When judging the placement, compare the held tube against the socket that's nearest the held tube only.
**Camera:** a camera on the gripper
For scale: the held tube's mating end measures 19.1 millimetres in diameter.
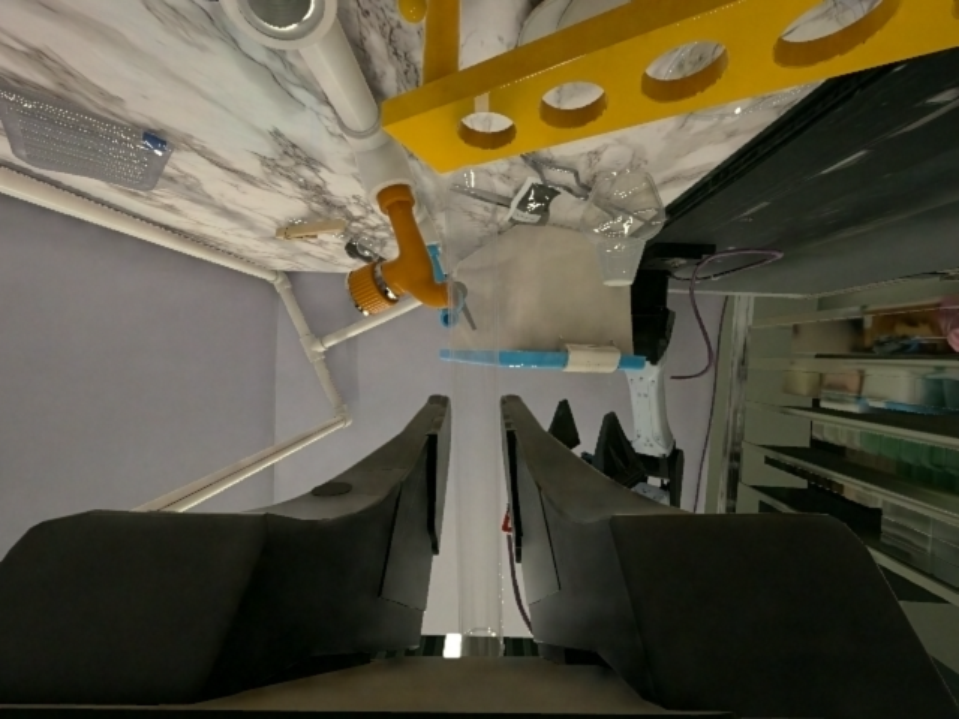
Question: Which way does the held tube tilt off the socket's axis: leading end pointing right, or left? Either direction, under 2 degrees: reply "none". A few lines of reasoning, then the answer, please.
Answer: Leading end at [470, 167]
50 mm back along its center line: [473, 301]
If it were straight, that would be at [464, 300]
The difference has a component of 8.5 px right
At about 2.6 px/mm, that's 8.5 / 2.6 = 3.3 mm
Its tail end leans asin(3.3 / 50) = 4° that way, so its leading end points left
So: left
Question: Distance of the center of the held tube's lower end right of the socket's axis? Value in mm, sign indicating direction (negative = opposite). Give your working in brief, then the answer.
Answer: Leading end at [470, 167], socket at [486, 132]
Gap along the axis ≈ 13.0 mm
Pushed straight in, it lands at [471, 132]
Its miss has a component of 15.5 px left
Scale that way ≈ 2.67 px/mm
Offset = 15.5 / 2.67 = 5.8 mm
So: -5.8
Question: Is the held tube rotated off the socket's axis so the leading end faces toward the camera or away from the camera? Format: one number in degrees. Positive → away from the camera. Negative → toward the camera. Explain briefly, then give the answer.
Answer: If it were straight, the held tube would be seen about 63° from end-on
It's seen about 68° from end-on
Its tail end leans 68 - 63 = 5° away from the camera, so its leading end points toward the camera
So: -5
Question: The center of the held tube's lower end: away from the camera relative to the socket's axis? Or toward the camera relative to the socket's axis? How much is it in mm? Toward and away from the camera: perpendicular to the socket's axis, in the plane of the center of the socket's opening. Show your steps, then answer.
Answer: Leading end at [470, 167], socket at [486, 132]
Gap along the axis ≈ 13.0 mm
Pushed straight in, it lands at [471, 132]
Its miss has a component of 1.1 px away from the camera
Scale that way ≈ 1.63 px/mm
Offset = 1.1 / 1.63 = 0.7 mm
So: away, 0.7 mm
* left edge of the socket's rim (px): [457, 130]
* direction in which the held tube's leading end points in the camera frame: [-0.02, -0.99, -0.11]
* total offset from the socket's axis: 5.8 mm
